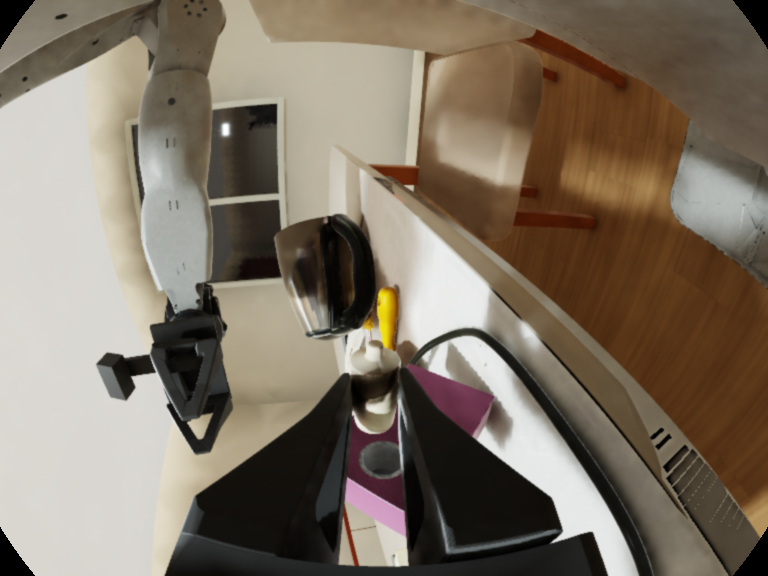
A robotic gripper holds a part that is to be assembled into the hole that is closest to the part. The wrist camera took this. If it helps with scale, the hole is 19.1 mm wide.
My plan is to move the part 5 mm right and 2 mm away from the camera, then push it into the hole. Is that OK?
Yes. It's already straight, so go ahead.
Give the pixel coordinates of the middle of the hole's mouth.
x=383, y=459
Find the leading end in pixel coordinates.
x=374, y=420
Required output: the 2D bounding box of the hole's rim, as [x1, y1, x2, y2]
[363, 444, 403, 475]
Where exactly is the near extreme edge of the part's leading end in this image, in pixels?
x=373, y=435
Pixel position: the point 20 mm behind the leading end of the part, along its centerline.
x=374, y=385
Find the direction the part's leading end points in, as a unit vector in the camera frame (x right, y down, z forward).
[-0.03, 0.92, 0.39]
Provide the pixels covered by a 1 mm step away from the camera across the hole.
1.6
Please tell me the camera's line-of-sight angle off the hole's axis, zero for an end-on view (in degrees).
35
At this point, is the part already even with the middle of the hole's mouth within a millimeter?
no
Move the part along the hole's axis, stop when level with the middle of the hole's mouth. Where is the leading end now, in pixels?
x=373, y=462
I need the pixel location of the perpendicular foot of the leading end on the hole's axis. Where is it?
x=385, y=417
